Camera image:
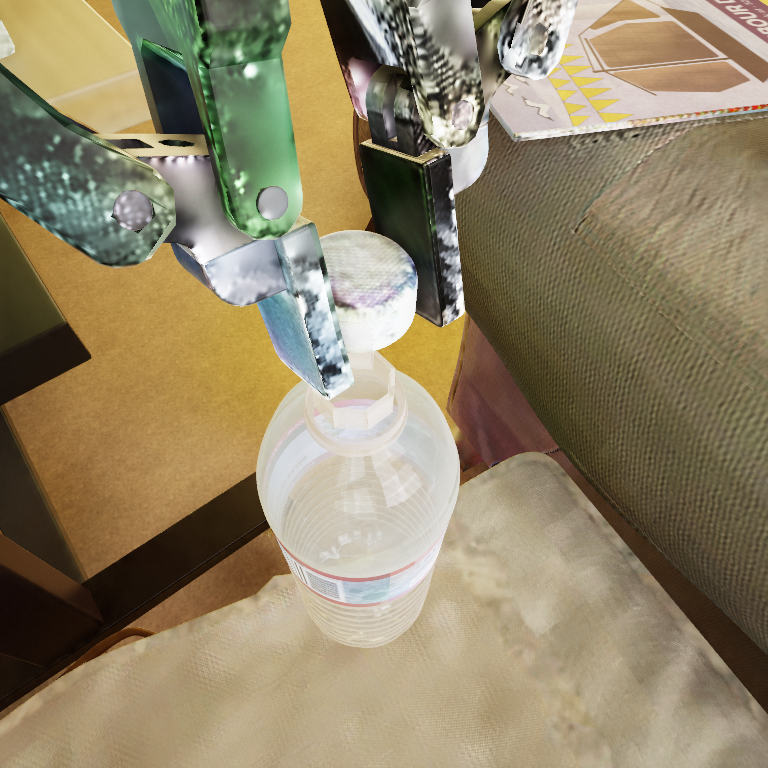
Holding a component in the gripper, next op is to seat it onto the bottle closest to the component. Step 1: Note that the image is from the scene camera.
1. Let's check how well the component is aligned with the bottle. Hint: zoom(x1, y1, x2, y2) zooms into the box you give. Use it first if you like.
zoom(230, 240, 460, 470)
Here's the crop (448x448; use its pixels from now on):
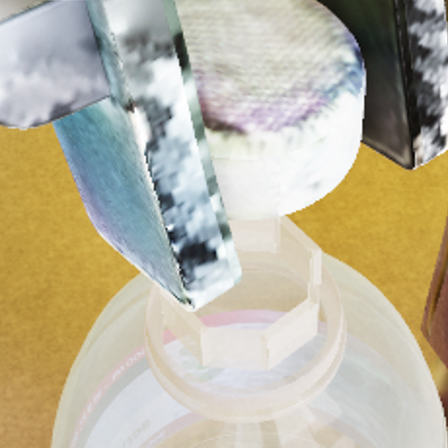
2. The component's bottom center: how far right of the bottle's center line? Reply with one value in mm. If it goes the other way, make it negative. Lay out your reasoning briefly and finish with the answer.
Bottom at (242,126), bottle at (241,271)
Gap along the axis ≈ 22.8 mm
Pushed straight on, it lands at (248,244)
Its miss has a component of 7.4 px right
Scale that way ≈ 7.76 px/mm
Offset = 7.4 / 7.76 = 1.0 mm
So: +1.0
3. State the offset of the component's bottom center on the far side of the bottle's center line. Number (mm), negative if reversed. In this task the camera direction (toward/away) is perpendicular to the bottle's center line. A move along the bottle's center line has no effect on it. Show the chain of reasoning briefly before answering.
Bottom at (242,126), bottle at (241,271)
Gap along the axis ≈ 22.8 mm
Pushed straight on, it lands at (248,244)
Its miss has a component of 26.5 px away from the camera
Scale that way ≈ 6.34 px/mm
Offset = 26.5 / 6.34 = 4.2 mm
So: +4.2
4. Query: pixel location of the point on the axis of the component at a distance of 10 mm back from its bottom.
(242,64)
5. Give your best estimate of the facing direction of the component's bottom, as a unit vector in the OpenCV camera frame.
[-0.04, 0.55, 0.83]
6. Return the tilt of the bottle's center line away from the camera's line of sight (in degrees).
34
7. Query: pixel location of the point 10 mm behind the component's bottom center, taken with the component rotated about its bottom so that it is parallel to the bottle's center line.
(240,63)
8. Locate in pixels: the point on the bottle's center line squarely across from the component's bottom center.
(235,155)
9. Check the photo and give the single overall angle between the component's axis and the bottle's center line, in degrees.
1
